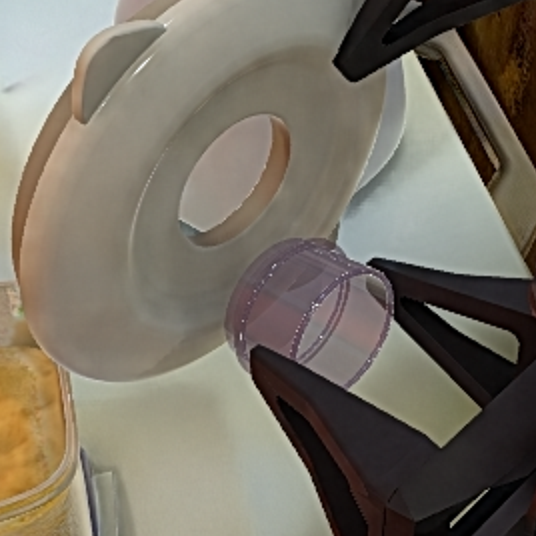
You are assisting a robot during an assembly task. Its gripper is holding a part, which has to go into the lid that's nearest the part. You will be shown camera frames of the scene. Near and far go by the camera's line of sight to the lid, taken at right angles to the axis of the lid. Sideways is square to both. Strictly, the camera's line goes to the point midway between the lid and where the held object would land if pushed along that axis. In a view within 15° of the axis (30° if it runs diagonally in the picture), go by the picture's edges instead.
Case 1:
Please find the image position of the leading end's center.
(275, 298)

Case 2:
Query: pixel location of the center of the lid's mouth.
(252, 190)

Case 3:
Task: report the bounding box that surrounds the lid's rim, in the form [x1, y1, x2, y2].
[128, 53, 355, 325]

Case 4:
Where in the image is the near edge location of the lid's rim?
(176, 137)

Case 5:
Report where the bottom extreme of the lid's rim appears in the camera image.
(158, 321)

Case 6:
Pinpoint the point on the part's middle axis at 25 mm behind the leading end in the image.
(334, 330)

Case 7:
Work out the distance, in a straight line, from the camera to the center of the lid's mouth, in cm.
41.0 cm

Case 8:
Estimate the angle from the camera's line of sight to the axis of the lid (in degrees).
58°

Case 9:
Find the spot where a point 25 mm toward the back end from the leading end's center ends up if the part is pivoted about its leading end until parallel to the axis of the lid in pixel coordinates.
(337, 338)

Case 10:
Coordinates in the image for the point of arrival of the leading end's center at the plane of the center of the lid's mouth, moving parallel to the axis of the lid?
(244, 278)

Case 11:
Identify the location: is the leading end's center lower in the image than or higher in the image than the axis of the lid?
lower

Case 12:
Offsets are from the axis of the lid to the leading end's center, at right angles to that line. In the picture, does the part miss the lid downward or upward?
It misses downward in the picture.

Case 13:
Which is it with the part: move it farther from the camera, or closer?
Move it closer to the camera, 26.0 mm.

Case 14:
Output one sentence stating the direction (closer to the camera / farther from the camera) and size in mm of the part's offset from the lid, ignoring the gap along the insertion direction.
The part is 26.0 mm farther from the camera.

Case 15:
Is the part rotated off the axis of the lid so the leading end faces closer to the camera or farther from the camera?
farther

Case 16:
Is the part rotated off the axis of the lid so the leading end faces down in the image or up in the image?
down

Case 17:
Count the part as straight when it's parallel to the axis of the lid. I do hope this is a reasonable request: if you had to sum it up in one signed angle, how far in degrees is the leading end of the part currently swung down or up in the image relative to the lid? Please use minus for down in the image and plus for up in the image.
-4°
